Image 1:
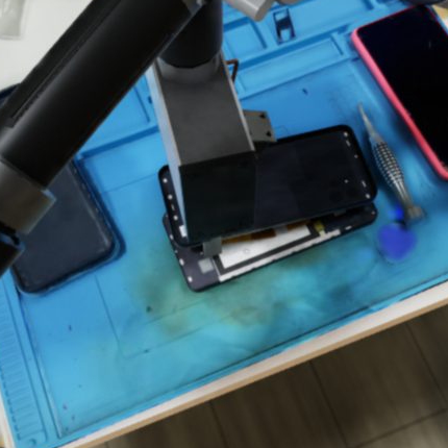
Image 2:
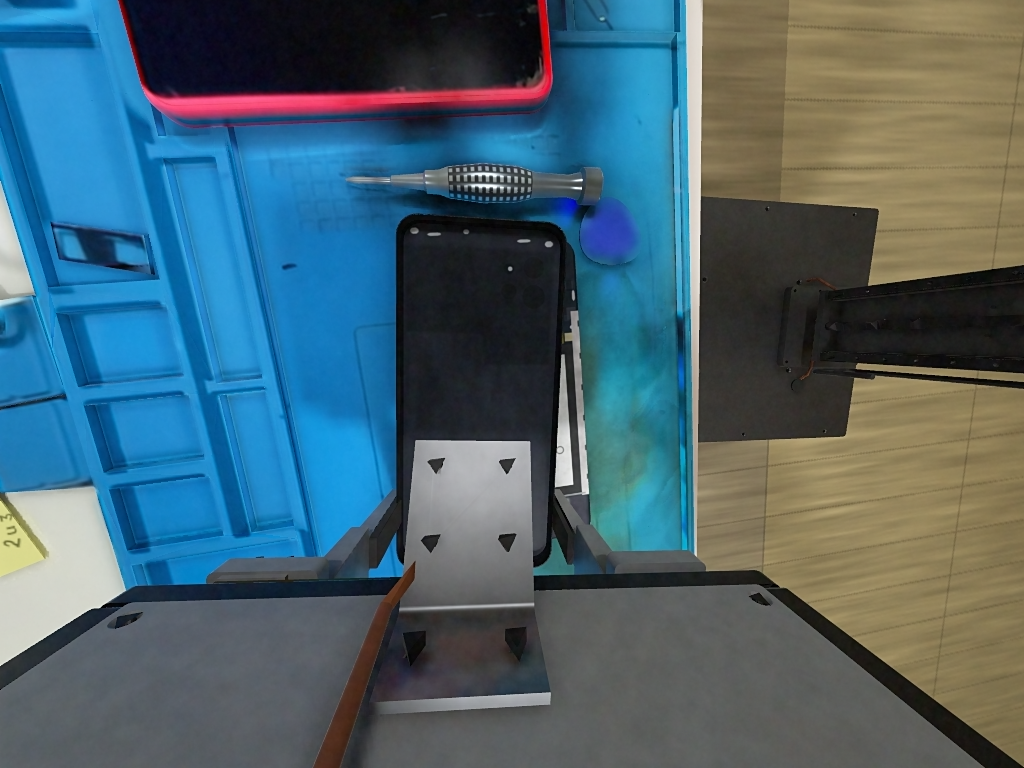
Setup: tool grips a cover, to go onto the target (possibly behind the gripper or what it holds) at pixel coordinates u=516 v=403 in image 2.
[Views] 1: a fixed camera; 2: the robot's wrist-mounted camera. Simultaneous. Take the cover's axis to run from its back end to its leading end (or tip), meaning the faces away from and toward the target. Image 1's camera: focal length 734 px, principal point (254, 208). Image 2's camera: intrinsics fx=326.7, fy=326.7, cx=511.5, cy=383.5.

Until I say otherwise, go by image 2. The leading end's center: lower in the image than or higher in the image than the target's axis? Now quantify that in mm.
3.9 mm higher
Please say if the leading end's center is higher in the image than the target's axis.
Yes
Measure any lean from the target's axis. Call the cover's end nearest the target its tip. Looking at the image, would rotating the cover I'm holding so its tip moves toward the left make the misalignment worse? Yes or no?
No
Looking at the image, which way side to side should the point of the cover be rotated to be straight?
Left
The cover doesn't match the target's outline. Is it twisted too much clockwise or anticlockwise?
clockwise
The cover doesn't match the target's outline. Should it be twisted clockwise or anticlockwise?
anticlockwise
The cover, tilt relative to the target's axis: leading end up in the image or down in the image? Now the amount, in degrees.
2° down
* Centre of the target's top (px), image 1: (269, 215)
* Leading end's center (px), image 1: (266, 187)
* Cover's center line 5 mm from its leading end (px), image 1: (266, 184)
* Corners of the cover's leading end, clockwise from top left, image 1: (160, 174), (347, 131), (375, 201), (179, 249)
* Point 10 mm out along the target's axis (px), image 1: (269, 210)
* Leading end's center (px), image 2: (479, 400)
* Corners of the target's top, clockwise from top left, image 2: (424, 245), (575, 236), (592, 533), (463, 555)
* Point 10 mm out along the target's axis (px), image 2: (519, 406)
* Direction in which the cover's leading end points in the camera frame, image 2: [-0.07, -0.11, 0.99]
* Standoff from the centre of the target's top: 9.7 mm
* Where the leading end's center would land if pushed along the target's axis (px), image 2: (478, 396)
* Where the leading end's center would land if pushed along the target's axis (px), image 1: (267, 193)
